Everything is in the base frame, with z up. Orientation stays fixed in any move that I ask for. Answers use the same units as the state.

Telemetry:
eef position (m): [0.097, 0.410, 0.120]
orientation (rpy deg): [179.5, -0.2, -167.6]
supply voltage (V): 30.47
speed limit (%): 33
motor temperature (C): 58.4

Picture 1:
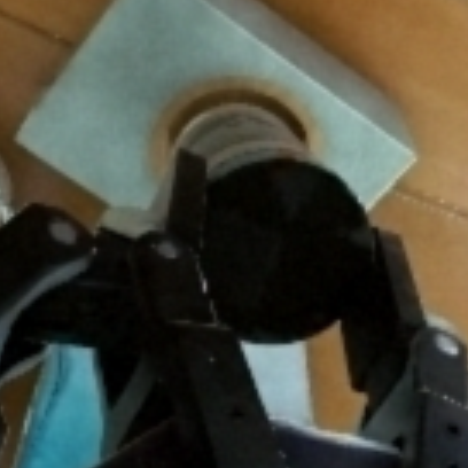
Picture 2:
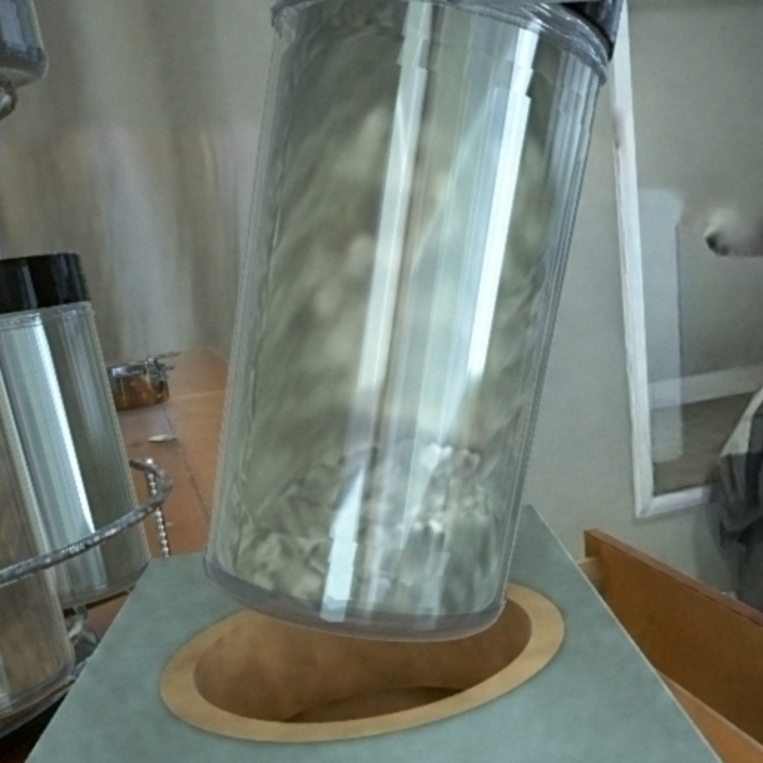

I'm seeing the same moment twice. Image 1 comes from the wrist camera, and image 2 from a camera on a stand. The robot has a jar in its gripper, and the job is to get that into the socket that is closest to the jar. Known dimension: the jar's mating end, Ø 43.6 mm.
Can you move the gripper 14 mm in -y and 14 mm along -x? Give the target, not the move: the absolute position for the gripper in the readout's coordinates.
[0.083, 0.396, 0.120]
